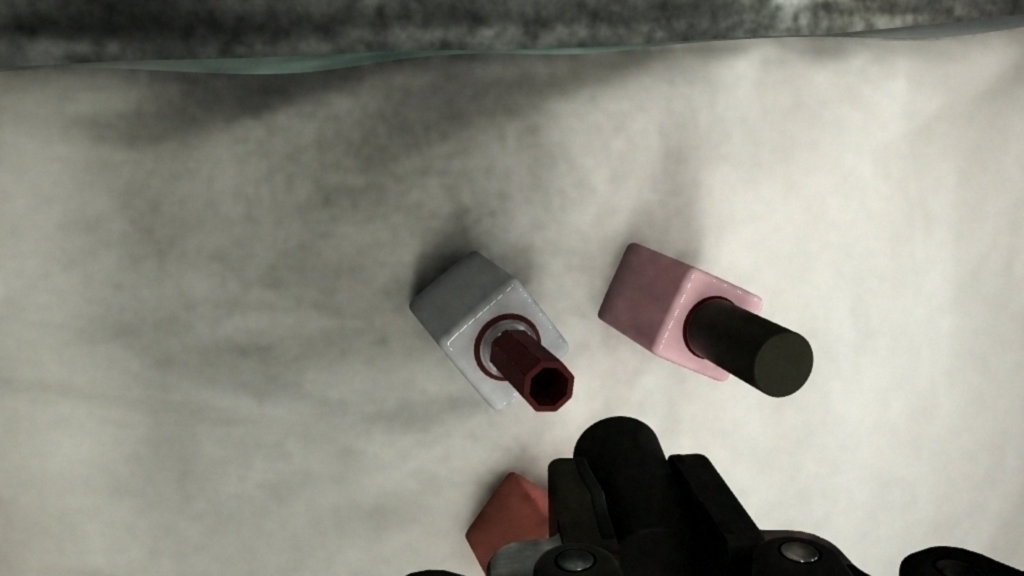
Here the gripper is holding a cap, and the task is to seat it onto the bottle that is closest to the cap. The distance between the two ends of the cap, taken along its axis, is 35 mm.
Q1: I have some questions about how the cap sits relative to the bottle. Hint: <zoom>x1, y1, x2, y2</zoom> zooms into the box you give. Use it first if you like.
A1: <zoom>410, 216, 770, 576</zoom>
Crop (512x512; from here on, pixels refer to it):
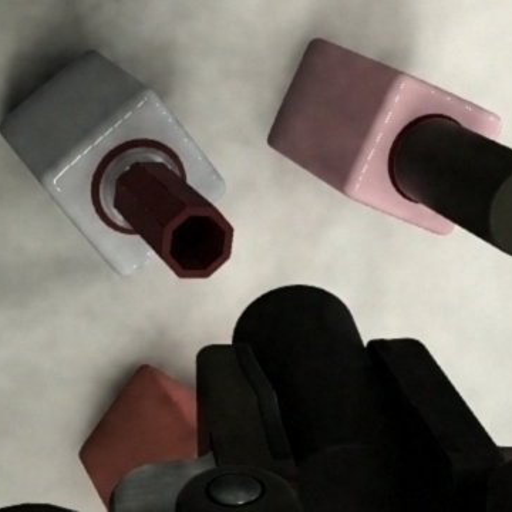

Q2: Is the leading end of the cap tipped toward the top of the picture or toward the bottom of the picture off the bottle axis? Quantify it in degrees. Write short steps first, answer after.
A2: Leading end at (293, 338)
30 mm back along its center line: (338, 479)
If it were straight, that would be at (399, 439)
The difference has a component of 36.1 px toward the bottom of the picture
At about 8.05 px/mm, that's 36.1 / 8.05 = 4.5 mm
Its back end leans asin(4.5 / 30) = 9° that way, so its leading end points toward the top of the picture
So: 9° up

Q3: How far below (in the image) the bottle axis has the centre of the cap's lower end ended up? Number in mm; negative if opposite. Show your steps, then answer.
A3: Leading end at (293, 338), bottle at (197, 242)
Gap along the axis ≈ 36.6 mm
Pushed straight on, it lands at (202, 251)
Its miss has a component of 9.1 px toward the bottom of the picture
Scale that way ≈ 5.92 px/mm
Offset = 9.1 / 5.92 = 1.5 mm
So: 1.5
